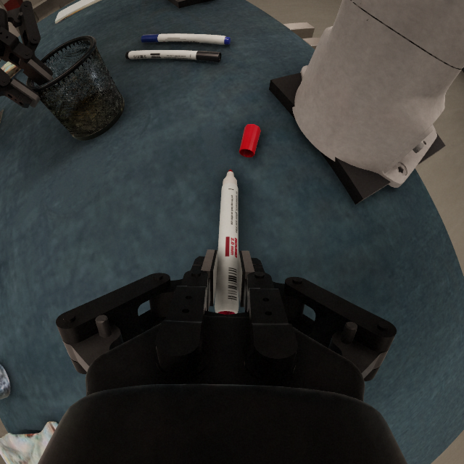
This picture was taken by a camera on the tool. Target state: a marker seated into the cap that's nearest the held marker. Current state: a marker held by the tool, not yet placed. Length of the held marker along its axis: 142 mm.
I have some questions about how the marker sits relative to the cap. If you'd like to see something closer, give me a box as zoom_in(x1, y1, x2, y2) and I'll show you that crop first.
zoom_in(170, 110, 270, 210)
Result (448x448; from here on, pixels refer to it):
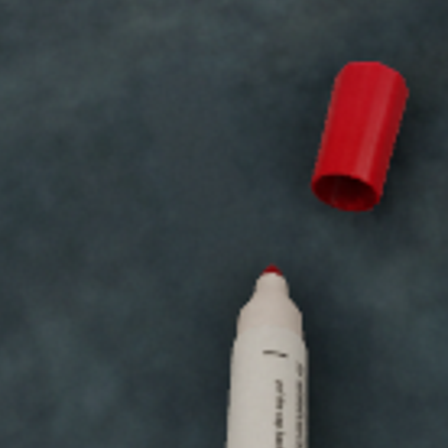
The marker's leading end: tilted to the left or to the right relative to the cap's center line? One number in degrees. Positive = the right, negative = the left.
-9
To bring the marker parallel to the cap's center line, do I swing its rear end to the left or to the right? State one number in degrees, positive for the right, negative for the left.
-9
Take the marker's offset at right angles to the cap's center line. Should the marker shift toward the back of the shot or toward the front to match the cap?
Toward the front
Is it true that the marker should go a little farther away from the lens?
No
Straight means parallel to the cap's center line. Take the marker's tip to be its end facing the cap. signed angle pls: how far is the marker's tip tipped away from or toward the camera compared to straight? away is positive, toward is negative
+23°
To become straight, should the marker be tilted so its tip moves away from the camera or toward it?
It should be tilted so its tip moves toward the camera.
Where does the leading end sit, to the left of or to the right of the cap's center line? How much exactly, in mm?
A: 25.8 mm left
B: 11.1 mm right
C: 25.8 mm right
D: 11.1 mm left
D
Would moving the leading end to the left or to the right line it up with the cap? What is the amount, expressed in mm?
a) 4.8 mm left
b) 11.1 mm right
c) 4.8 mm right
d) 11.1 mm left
b
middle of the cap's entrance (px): [345, 192]
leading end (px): [272, 267]
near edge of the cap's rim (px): [350, 176]
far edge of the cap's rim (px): [340, 208]
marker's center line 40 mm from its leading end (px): [268, 402]
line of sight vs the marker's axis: 40 deg
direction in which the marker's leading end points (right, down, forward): [0.01, -0.82, 0.58]
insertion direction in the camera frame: [0.23, -0.95, 0.23]
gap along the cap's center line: 19.0 mm
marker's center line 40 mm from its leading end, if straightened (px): [226, 438]
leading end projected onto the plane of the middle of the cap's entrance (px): [291, 195]
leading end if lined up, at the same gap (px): [326, 266]
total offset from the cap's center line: 12.9 mm
